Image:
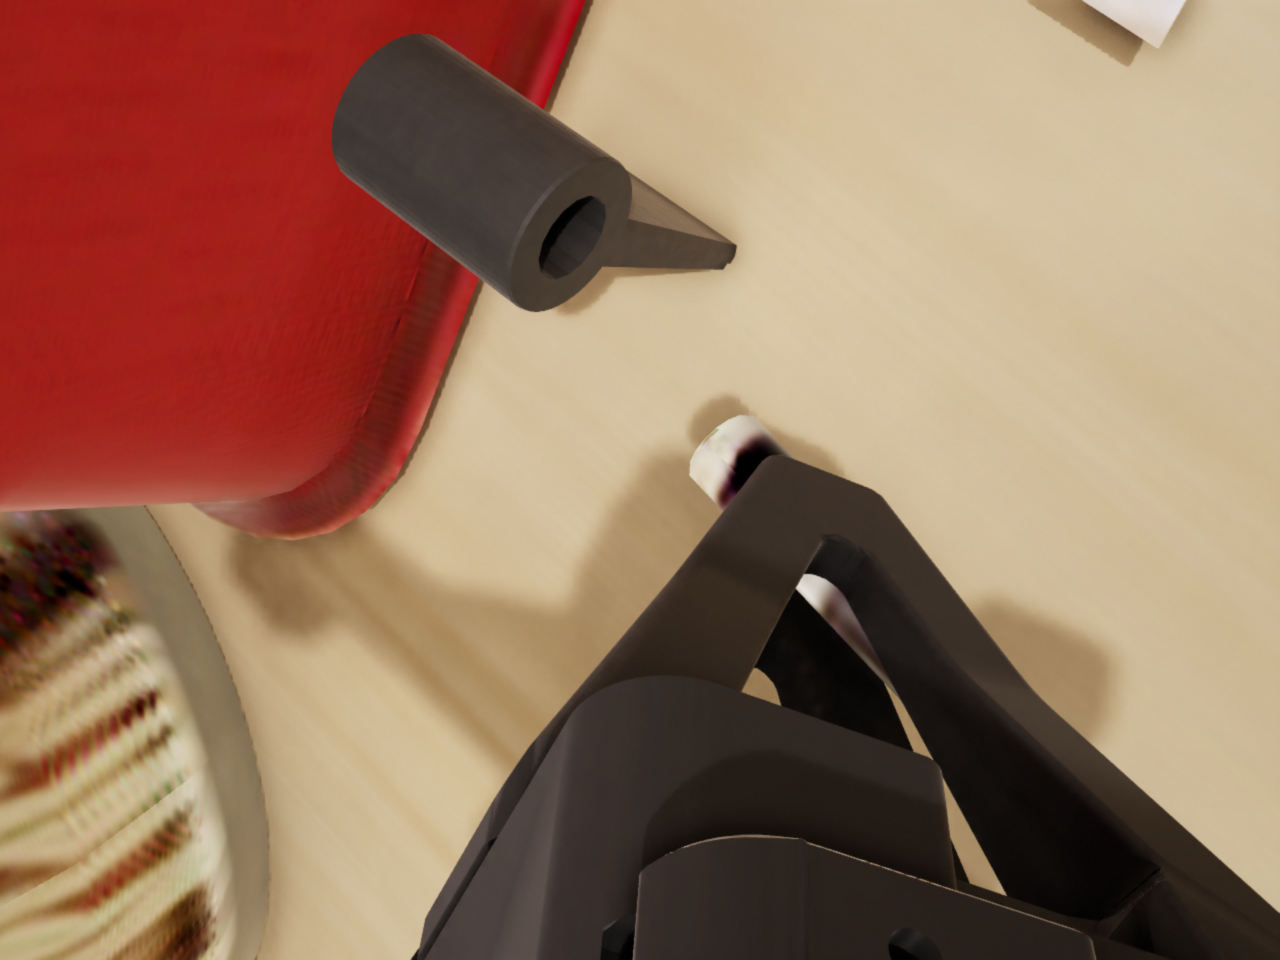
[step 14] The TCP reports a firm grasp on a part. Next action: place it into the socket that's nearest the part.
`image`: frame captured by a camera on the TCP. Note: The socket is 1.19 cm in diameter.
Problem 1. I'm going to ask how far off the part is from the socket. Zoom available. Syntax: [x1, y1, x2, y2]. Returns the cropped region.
[380, 120, 840, 580]
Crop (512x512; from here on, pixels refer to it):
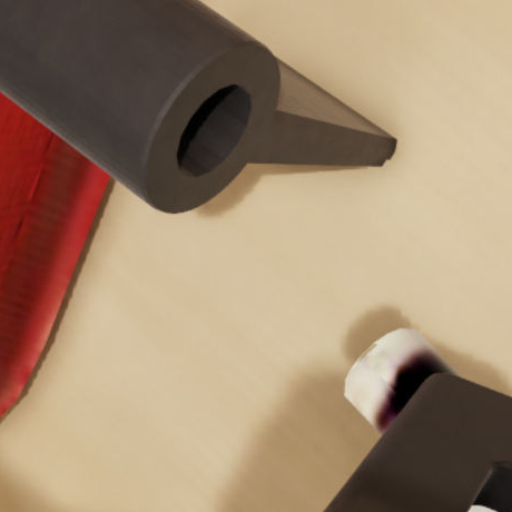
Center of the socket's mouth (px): (214, 131)
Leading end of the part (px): (372, 355)
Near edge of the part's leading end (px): (356, 344)
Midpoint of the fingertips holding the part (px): (461, 443)
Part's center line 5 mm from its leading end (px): (403, 387)
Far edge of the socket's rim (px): (234, 147)
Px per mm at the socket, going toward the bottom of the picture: 8.9
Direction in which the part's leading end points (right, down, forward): [-0.62, -0.68, 0.39]

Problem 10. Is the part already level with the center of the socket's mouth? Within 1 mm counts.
No
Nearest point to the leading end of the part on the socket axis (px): (425, 283)
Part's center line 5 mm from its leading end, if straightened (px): (408, 382)
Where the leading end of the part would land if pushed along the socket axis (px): (166, 199)

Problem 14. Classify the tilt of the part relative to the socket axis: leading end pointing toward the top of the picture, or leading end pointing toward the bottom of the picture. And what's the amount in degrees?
8 degrees up

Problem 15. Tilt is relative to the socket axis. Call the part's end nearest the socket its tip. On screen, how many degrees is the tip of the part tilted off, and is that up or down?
8°, up

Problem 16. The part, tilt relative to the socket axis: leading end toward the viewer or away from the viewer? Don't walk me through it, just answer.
Away

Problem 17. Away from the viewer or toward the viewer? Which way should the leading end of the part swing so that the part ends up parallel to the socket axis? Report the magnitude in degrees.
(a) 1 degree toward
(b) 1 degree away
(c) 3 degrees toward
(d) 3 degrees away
c

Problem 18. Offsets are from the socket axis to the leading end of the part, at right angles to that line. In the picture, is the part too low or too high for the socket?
It's too low in the picture.

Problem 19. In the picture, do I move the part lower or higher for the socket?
Move it higher in the picture.
